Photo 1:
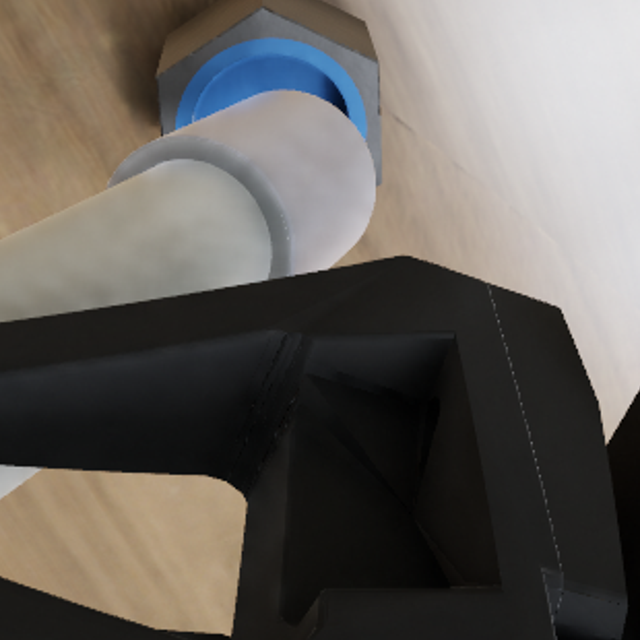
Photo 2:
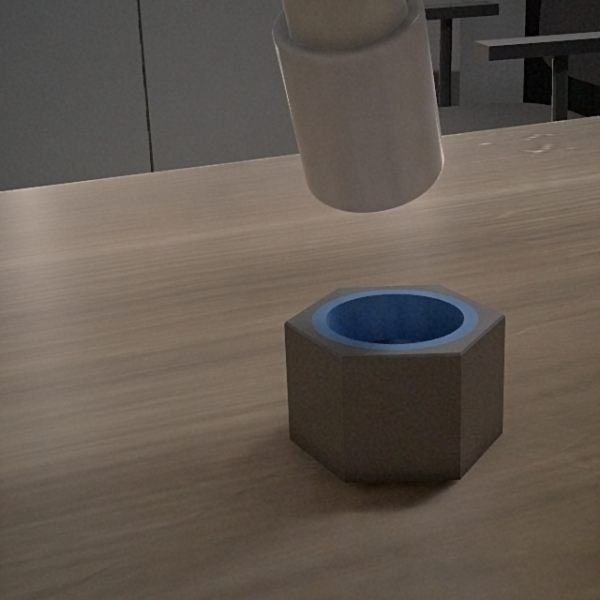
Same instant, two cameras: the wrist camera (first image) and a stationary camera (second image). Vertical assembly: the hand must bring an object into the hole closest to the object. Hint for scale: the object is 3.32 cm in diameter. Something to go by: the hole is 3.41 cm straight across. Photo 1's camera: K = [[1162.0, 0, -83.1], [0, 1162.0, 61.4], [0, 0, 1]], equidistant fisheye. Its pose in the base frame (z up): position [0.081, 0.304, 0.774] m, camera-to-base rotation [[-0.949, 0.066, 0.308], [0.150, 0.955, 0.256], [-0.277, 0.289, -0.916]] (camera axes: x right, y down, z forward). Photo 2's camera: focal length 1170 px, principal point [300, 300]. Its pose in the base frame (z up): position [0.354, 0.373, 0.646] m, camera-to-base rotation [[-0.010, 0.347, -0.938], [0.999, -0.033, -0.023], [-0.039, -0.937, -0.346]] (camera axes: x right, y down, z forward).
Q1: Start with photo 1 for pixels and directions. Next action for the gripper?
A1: Swing the object's rear end 22° right and 9° away from the camera, pivoting on its leading end. Move the object 3.7 mm left and 4.0 mm away from the camera. Then push it straight in.
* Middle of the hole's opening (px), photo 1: [271, 131]
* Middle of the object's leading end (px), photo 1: [291, 179]
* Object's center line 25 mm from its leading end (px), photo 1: [236, 215]
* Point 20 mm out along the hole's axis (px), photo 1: [271, 167]
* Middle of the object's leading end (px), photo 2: [375, 171]
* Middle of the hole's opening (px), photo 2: [394, 317]
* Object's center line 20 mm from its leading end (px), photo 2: [362, 101]
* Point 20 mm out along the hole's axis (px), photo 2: [393, 240]
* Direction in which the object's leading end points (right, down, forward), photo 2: [0.19, 0.72, 0.66]
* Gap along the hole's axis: 36.2 mm
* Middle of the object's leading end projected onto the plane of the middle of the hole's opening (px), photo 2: [377, 312]
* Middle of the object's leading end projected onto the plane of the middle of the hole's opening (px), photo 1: [287, 112]
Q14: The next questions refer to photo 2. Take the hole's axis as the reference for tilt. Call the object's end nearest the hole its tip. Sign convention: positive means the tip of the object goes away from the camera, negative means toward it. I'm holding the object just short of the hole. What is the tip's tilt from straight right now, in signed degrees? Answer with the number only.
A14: 23
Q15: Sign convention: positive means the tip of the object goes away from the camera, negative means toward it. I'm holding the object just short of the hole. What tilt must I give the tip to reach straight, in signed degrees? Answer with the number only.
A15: -23
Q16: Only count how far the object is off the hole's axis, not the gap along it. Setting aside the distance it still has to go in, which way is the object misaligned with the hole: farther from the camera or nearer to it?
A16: Farther
